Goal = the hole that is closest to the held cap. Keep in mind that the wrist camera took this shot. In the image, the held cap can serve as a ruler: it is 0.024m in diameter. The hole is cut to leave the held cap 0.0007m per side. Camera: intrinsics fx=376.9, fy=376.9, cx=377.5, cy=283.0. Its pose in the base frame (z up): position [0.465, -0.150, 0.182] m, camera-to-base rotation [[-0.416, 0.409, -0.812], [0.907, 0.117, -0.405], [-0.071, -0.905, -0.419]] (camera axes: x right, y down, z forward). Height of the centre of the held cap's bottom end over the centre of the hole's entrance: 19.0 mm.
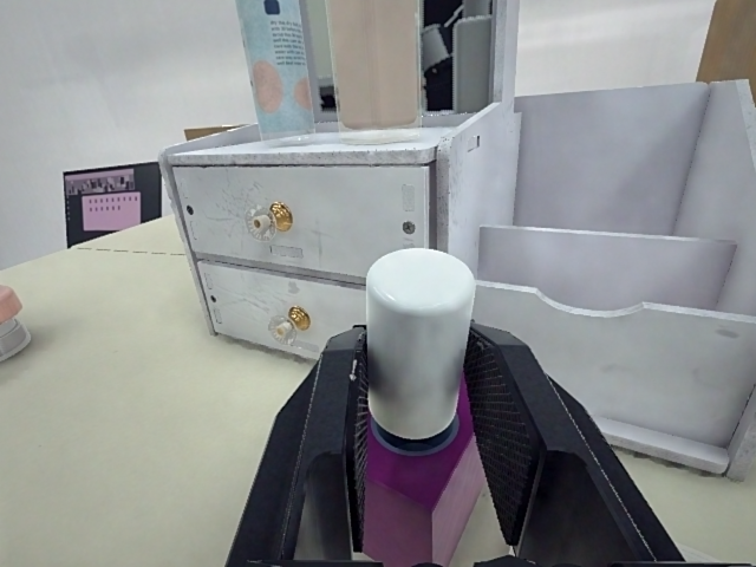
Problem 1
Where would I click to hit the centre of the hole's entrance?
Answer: (414, 419)
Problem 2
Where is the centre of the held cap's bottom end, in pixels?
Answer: (412, 399)
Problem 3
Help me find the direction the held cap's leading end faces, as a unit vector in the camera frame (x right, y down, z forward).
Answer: [0.01, 0.81, 0.59]
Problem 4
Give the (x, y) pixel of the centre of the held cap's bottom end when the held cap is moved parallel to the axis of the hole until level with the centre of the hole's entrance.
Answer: (414, 449)
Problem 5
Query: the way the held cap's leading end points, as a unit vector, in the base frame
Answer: [-0.15, -0.14, -0.98]
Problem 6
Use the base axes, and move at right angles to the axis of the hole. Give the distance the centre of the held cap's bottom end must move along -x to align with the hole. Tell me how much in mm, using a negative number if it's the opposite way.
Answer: +11
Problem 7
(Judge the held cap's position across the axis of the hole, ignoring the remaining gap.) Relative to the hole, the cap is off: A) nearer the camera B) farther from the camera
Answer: A
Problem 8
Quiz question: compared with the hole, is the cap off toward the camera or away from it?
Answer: Toward it
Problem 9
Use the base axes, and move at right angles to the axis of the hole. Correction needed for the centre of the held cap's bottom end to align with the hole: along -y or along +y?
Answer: -y
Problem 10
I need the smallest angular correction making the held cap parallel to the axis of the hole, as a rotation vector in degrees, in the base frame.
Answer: [8, -9, 0]
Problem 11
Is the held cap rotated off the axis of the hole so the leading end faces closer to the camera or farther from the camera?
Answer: Farther
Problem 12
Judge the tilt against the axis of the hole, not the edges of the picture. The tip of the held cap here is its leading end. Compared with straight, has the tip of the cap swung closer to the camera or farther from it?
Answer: farther
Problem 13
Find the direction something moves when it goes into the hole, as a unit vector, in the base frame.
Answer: [0.00, 0.00, -1.00]
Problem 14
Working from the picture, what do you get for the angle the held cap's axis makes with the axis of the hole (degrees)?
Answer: 12°
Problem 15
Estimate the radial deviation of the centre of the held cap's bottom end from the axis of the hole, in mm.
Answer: 12 mm
